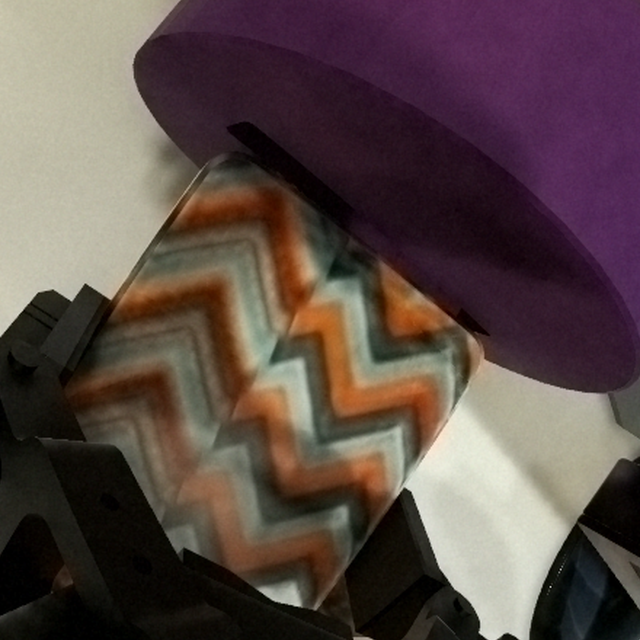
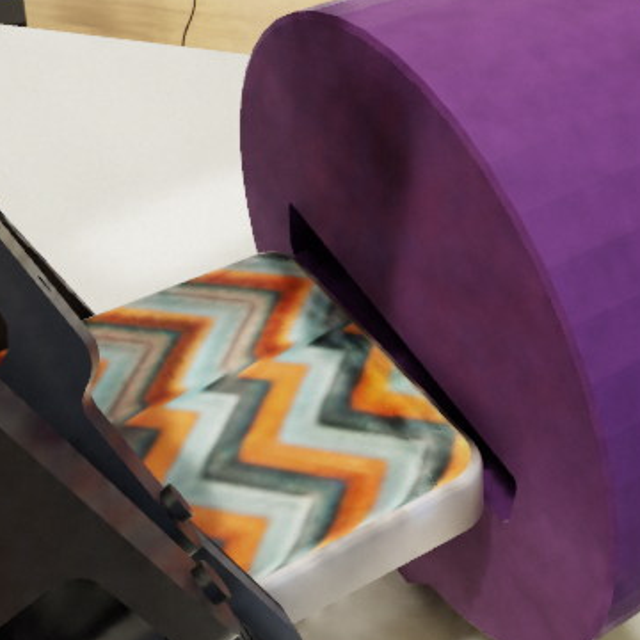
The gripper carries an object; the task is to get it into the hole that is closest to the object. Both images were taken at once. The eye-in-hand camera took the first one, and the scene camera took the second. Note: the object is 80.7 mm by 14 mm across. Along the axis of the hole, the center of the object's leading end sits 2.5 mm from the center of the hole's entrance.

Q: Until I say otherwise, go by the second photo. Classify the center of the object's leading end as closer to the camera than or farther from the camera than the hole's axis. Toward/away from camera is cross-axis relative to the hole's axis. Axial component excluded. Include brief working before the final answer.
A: The second photo: leading end at (379, 363), hole at (388, 350)
The first photo: leading end at (364, 248), hole at (372, 238)
Let g be the gap along the axis, d the offset away from the second photo's camera, and s the offset downward in the second photo
s ≈ 1.6 mm
In the second photo it looks 2.7 mm out along the axis: 0.93 g + 0.36 d = 2.7
In the first photo it looks -0.2 mm across the axis (right is positive): -0.9 d + 0.44 s = -0.2
Solving: g = 2.5 mm, d = 1.0 mm
Answer: Farther
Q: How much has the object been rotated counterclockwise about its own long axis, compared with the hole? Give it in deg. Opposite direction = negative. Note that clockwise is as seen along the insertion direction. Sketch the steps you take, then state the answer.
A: Across its leading end, its midline runs from (376, 336) to (382, 389)
Matched to the hole, that would run from (380, 340) to (378, 385)
So it's rolled about 11° counterclockwise
Answer: 11
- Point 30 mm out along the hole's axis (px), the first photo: (300, 348)
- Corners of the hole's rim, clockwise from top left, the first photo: (222, 127), (248, 120), (492, 337), (455, 325)
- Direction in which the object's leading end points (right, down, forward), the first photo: [0.56, -0.83, 0.00]
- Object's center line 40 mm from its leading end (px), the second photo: (189, 448)
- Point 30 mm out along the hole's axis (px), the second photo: (250, 413)
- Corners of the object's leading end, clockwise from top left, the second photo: (289, 246), (490, 453), (490, 508), (297, 297)
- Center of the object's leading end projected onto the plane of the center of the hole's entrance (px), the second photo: (390, 358)
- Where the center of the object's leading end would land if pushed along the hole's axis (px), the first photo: (370, 240)
